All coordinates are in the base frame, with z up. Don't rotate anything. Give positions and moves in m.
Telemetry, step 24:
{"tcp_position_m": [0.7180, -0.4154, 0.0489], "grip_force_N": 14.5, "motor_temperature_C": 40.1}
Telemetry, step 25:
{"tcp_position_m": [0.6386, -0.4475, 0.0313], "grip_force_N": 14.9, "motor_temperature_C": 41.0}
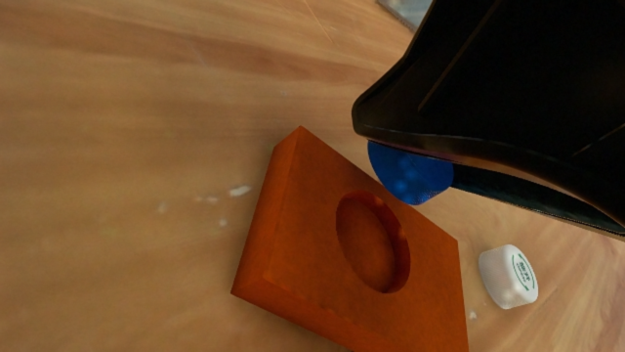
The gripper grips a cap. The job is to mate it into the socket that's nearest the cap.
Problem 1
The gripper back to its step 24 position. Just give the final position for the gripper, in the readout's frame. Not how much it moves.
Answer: [0.7180, -0.4154, 0.0489]
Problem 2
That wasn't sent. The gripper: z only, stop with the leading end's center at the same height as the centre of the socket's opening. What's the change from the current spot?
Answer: [0.0000, 0.0000, -0.0125]
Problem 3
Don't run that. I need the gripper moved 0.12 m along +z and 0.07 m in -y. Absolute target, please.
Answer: [0.6386, -0.5175, 0.1513]
